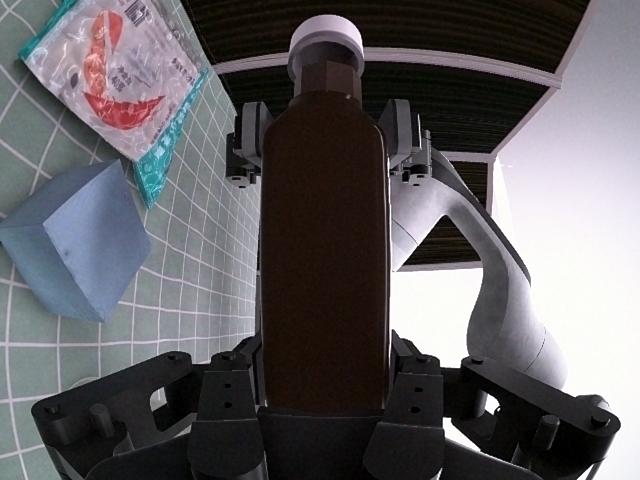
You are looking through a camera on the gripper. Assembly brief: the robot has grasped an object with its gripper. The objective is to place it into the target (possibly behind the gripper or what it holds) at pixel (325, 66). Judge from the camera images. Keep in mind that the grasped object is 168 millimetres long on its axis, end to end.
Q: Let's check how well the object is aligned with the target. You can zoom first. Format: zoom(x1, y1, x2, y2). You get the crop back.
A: zoom(150, 0, 460, 310)
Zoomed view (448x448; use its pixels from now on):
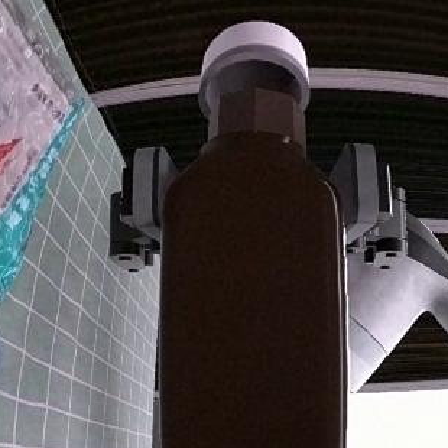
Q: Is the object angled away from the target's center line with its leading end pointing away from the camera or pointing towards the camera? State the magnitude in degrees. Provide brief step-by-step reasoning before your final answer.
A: If it were straight, the object would be seen about 43° from end-on
It's seen about 57° from end-on
Its rear end leans 57 - 43 = 14° away from the camera, so its leading end points towards the camera
Answer: towards, 14°
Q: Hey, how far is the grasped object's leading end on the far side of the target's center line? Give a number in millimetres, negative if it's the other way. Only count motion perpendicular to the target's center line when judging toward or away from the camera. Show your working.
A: Leading end at (256, 114), target at (253, 96)
Gap along the axis ≈ 8.8 mm
Pushed straight in, it lands at (256, 97)
Its miss has a component of 1.1 px away from the camera
Scale that way ≈ 2.16 px/mm
Offset = 1.1 / 2.16 = 0.5 mm
Answer: 0.5
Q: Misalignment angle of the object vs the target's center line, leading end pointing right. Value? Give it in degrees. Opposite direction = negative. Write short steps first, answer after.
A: Leading end at (256, 114)
50 mm back along its center line: (257, 262)
If it were straight, that would be at (259, 246)
The difference has a component of 2.5 px left
At about 3.67 px/mm, that's 2.5 / 3.67 = 0.7 mm
Its rear end leans asin(0.7 / 50) = 1° that way, so its leading end points right
Answer: 1
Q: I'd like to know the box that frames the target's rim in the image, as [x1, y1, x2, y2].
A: [205, 59, 302, 128]
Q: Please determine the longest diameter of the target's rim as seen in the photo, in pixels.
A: 96 px
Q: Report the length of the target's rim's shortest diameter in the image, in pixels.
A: 68 px
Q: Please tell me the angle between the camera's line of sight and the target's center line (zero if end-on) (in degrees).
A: 41°
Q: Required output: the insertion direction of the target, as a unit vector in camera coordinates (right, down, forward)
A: [0.00, -0.97, 0.25]
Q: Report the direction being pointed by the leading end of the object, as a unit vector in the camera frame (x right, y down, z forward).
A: [0.01, -1.00, 0.02]
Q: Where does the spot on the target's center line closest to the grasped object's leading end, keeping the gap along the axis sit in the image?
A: (254, 113)
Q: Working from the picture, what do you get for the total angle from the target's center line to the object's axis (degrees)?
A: 14°
